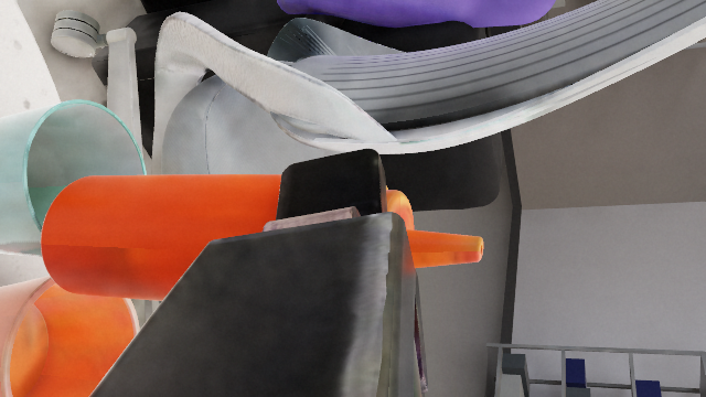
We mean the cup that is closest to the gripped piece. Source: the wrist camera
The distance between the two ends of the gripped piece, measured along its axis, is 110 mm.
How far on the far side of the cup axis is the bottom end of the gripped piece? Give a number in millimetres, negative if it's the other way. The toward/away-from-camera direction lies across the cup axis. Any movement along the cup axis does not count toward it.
-6.3

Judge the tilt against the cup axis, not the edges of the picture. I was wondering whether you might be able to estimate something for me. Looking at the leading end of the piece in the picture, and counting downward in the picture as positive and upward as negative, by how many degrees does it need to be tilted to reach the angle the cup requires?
+8°

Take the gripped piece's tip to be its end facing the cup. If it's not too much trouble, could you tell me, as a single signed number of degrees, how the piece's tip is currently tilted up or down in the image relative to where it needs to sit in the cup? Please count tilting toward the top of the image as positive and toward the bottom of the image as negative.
+8°

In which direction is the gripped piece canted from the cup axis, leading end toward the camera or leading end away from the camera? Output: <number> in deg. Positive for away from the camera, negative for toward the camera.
+1

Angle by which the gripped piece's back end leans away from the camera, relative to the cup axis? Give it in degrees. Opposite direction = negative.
-1
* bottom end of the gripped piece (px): (89, 234)
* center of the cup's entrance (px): (92, 181)
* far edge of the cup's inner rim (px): (145, 180)
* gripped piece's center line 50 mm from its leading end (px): (238, 255)
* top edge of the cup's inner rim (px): (87, 102)
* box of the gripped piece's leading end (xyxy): [38, 175, 132, 293]
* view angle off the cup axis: 46°
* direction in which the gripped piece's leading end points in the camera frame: [-0.92, -0.08, 0.38]
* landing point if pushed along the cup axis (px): (80, 234)
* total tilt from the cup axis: 8°
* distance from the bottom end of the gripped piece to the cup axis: 16.6 mm
